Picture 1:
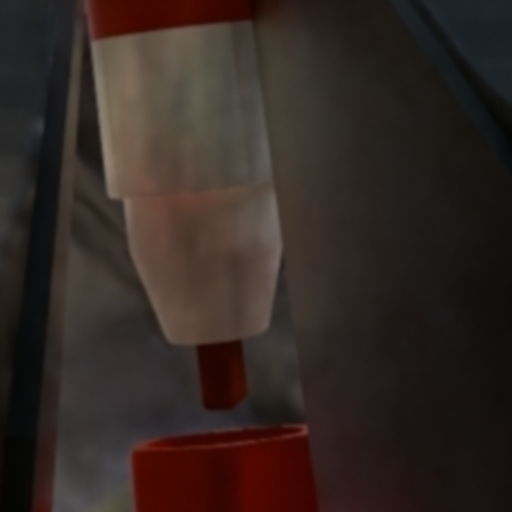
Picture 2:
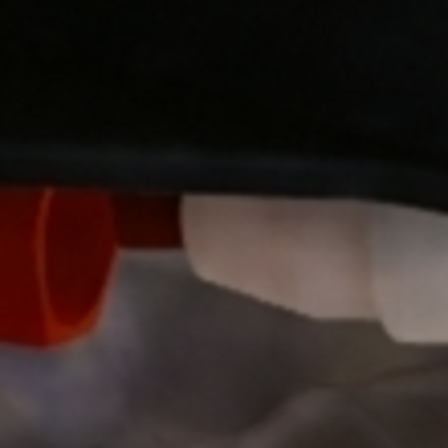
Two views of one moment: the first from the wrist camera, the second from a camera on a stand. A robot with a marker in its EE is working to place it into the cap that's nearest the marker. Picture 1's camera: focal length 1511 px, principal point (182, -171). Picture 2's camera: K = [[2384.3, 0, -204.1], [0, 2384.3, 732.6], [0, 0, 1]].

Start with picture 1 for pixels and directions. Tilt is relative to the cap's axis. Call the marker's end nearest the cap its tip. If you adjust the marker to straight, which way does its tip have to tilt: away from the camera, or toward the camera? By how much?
Toward the camera, 7.4 degrees

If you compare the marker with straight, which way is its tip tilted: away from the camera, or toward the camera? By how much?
Away from the camera, 7.4 degrees

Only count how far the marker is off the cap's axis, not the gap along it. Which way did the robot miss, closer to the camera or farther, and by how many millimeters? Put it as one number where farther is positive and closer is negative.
-1.6 mm

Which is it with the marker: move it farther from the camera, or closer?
Move it farther from the camera, 1.6 mm.
